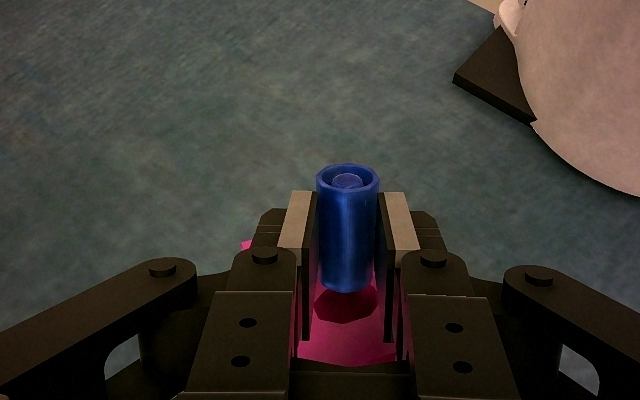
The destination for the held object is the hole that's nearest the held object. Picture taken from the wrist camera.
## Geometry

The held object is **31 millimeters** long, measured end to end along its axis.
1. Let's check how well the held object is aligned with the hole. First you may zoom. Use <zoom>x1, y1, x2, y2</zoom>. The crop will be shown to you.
<zoom>230, 140, 490, 400</zoom>
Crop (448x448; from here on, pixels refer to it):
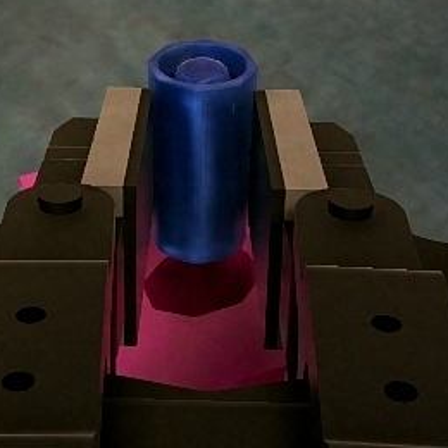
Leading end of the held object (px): [198, 235]
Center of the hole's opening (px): [201, 279]
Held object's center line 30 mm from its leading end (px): [202, 69]
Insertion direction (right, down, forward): [0.19, 0.89, 0.41]
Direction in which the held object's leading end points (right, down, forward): [0.00, 0.87, 0.48]
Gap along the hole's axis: 13.2 mm
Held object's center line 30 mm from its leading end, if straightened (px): [164, 66]
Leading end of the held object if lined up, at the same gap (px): [188, 214]
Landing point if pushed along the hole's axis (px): [211, 301]
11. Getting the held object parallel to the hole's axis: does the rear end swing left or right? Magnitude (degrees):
Left, 10 degrees
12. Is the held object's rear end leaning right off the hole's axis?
Yes
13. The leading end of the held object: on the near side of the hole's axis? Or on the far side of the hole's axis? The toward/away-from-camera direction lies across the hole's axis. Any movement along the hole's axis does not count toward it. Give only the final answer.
Near side
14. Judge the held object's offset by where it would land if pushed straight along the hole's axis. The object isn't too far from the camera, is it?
No, it isn't.
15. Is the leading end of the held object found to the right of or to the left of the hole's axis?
Right
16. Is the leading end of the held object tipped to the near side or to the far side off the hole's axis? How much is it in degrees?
Far side, 5 degrees
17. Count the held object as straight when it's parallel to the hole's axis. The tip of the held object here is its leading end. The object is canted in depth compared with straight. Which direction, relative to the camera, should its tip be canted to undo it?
Toward the camera
